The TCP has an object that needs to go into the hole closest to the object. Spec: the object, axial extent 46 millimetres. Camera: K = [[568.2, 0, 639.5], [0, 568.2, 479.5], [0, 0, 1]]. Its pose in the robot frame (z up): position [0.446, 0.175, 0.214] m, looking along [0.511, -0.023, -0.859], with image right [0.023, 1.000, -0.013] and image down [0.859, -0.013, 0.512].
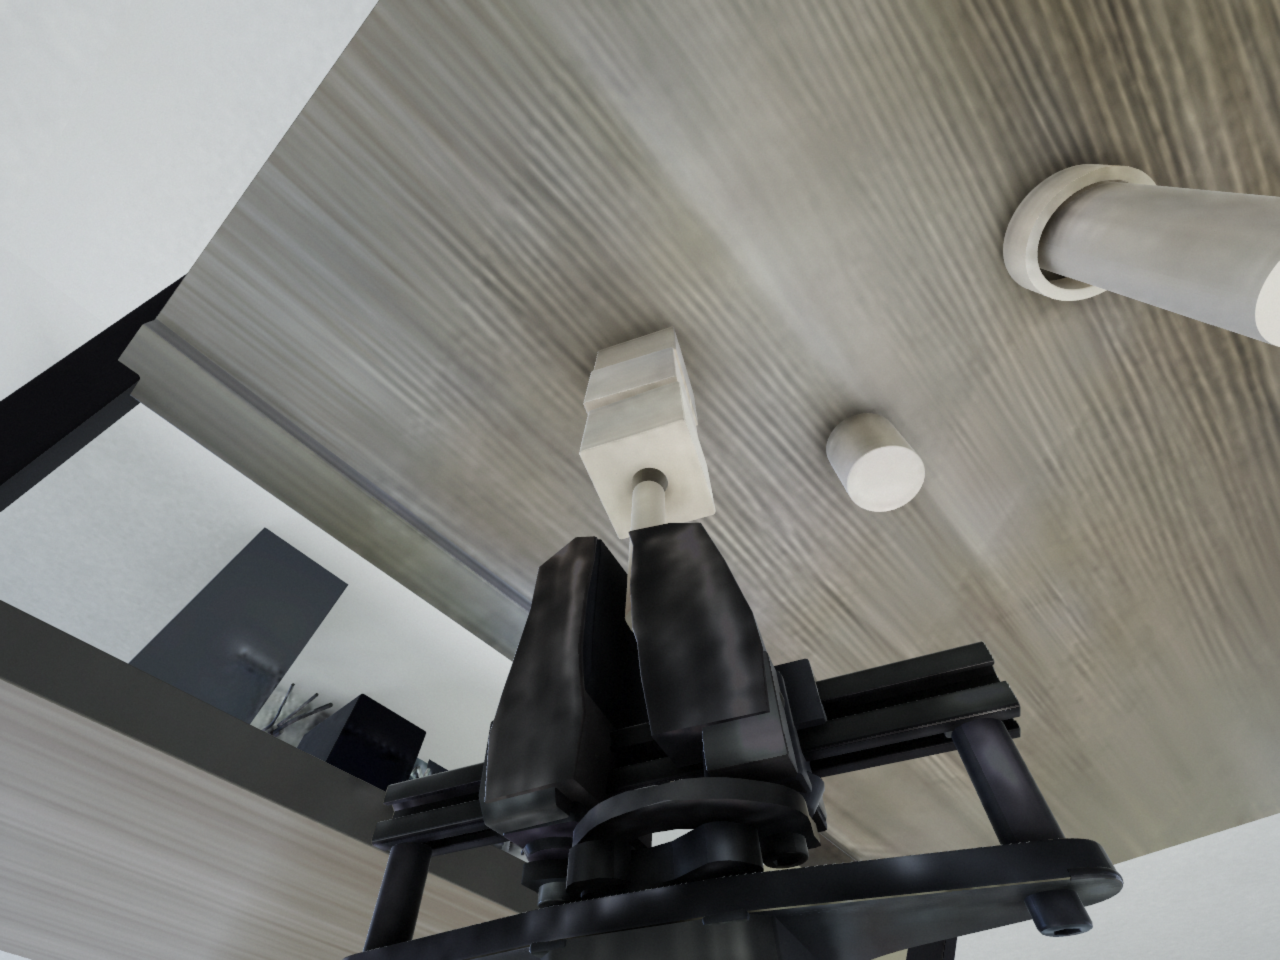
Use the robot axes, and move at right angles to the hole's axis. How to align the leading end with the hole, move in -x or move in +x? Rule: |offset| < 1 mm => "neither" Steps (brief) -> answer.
Move right ≈ 0.3 mm, along [0.01, 1.00, 0.00]
Move away from the camera ≈ -2.9 mm, along [1.00, -0.01, 0.00]
x: 0.3 × 0.01 + -2.9 × 1.0 = -2.9 mm
=> -x

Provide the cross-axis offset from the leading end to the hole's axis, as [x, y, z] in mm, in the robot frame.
[-2.9, 0.3, 0.0]

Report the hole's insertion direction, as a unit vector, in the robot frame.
[0.00, 0.00, -1.00]

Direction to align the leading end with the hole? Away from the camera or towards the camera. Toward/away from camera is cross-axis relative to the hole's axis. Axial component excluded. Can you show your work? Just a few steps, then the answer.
Leading end at (648, 493), hole at (649, 483)
Gap along the axis ≈ 0.7 mm
Pushed straight in, it lands at (648, 492)
Its miss has a component of 9.1 px away from the camera
Scale that way ≈ 3.17 px/mm
Offset = 9.1 / 3.17 = 2.9 mm
=> Towards

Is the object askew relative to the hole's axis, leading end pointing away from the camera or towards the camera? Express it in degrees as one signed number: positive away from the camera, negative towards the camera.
-1
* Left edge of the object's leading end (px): (632, 493)
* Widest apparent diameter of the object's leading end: 32 px
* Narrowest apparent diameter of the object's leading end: 27 px
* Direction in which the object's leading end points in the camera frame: [0.02, -0.53, 0.85]
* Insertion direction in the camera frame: [0.01, -0.51, 0.86]
